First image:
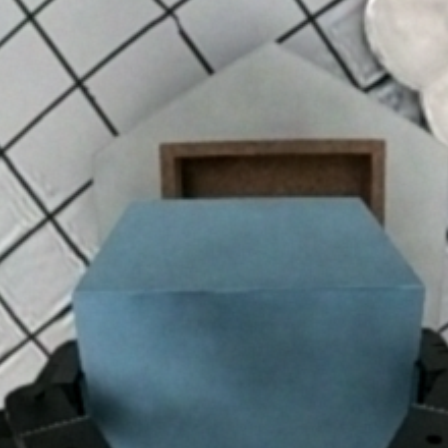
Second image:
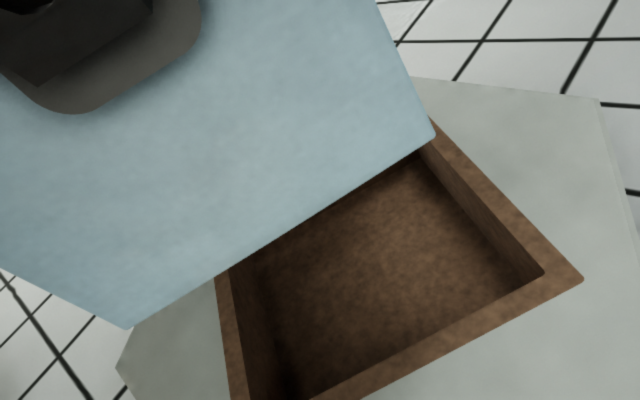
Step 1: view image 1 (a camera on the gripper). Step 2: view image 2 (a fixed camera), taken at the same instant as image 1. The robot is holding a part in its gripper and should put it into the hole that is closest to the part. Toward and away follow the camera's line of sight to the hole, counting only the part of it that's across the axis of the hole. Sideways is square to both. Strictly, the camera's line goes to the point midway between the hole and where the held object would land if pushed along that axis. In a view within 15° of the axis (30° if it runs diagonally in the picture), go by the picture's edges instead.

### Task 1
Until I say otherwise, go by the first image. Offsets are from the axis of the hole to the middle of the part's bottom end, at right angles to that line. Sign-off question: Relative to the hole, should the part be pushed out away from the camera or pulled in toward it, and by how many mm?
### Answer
In toward the camera, 6.8 mm
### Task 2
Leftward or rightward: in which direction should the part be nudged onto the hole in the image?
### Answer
Rightward
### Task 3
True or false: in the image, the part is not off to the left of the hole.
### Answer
False
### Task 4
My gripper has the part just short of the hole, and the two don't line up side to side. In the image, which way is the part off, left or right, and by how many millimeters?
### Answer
Left, 11.5 mm
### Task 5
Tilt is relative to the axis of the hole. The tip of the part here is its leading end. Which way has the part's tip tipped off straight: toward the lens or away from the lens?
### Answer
Toward the lens, by 4°.
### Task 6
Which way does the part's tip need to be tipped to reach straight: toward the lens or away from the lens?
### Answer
Away from the lens, by 4°.
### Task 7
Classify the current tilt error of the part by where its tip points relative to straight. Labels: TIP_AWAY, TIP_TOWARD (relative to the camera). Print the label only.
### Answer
TIP_TOWARD
